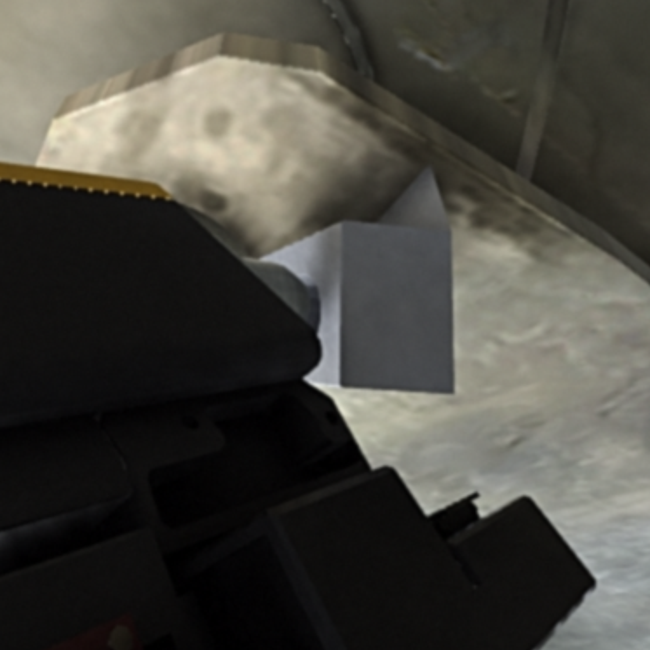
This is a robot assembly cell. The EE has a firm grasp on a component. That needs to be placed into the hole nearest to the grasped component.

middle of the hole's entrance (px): (300, 315)
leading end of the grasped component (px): (286, 304)
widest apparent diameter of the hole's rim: 85 px
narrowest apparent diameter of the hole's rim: 38 px
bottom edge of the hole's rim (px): (297, 358)
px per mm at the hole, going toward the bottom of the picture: 3.2
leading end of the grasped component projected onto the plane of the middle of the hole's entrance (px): (308, 306)
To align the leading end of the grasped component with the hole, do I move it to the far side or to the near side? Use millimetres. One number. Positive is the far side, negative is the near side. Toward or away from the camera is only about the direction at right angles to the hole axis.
4.8
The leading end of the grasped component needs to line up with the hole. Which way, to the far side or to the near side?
far side
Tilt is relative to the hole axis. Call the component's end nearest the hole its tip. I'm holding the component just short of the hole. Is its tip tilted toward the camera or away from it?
Away from the camera.
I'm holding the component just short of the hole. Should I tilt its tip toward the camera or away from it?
Toward the camera.
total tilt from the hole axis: 24°
